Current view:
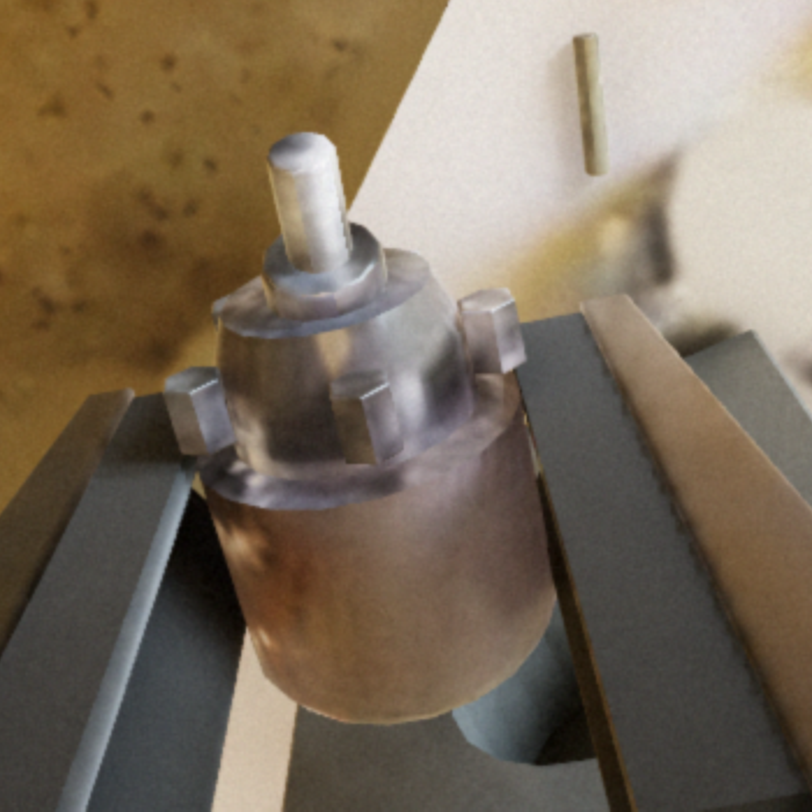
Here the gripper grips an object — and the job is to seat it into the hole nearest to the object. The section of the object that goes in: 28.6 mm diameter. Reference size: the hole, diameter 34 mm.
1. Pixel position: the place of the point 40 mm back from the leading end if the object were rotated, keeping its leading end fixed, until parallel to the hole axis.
x=199, y=266

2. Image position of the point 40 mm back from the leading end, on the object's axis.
x=312, y=236

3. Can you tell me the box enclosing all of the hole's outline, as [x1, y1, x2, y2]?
[451, 540, 750, 765]

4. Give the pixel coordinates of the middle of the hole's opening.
x=595, y=642

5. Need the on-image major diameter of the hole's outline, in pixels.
320 px

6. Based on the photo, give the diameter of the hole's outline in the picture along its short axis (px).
192 px

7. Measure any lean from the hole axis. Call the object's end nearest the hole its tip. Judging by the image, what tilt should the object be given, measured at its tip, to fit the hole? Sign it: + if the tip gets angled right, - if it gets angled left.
14°

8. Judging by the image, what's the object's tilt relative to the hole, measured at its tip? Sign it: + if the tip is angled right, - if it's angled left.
-14°

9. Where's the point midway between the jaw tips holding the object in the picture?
x=377, y=451

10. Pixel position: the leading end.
x=409, y=627

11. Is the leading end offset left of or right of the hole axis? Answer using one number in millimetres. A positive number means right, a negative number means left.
-15.6

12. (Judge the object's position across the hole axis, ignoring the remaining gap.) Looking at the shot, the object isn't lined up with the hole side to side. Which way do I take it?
Right

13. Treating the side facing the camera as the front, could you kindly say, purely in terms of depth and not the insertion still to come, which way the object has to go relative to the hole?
Toward the back

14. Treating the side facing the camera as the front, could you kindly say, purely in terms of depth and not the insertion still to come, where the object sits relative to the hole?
In front of it

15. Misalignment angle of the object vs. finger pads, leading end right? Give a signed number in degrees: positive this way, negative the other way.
+1

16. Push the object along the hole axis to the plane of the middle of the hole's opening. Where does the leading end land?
x=488, y=762

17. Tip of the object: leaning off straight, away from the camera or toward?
Away

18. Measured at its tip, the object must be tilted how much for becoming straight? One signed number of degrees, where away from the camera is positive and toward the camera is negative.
-6°

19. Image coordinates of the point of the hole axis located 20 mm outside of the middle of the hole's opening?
x=518, y=493

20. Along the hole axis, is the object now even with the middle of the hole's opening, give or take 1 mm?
no

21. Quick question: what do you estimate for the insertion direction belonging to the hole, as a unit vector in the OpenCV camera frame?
[0.43, 0.83, 0.34]
